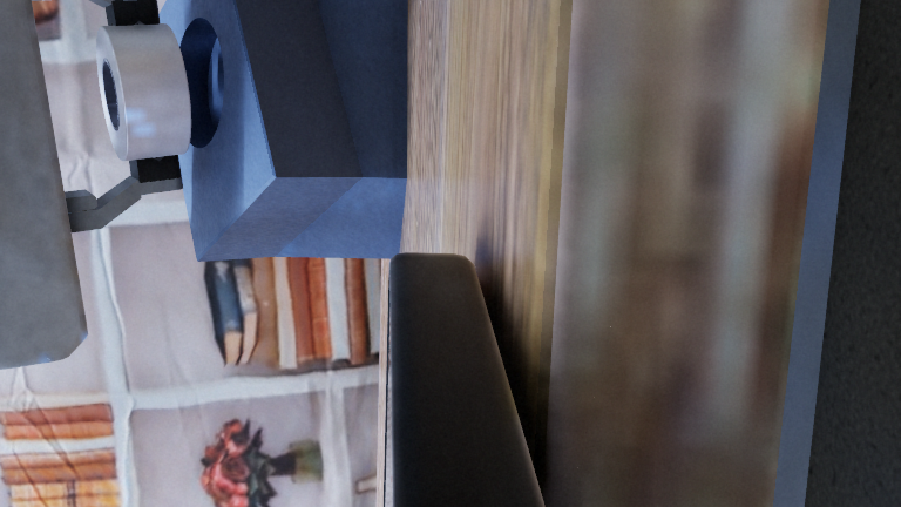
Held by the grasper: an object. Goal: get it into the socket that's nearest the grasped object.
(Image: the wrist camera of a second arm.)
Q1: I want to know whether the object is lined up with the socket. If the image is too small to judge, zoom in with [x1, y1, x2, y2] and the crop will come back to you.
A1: [30, 0, 290, 260]
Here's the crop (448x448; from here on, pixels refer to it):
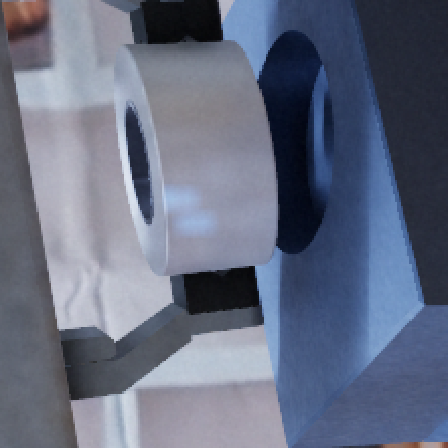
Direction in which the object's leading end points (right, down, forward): [0.86, -0.17, 0.48]
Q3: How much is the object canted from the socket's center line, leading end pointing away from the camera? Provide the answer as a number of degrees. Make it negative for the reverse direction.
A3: -7.1
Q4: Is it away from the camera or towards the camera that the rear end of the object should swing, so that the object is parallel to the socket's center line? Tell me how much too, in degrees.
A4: Towards, 7.1°
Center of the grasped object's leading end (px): (247,154)
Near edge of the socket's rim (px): (334,146)
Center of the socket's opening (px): (290,143)
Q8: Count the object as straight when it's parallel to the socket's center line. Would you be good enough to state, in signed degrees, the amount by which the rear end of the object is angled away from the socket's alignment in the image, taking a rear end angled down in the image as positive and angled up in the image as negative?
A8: +8.2°
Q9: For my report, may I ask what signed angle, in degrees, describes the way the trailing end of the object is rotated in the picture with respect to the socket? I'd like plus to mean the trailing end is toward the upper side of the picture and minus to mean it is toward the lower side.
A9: -8.2°
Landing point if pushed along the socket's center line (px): (291,157)
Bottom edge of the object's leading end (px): (262,264)
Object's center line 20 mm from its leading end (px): (160,161)
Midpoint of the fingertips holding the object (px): (240,155)
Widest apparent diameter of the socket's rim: 224 px
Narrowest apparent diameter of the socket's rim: 84 px
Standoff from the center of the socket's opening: 11 mm
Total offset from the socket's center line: 3 mm
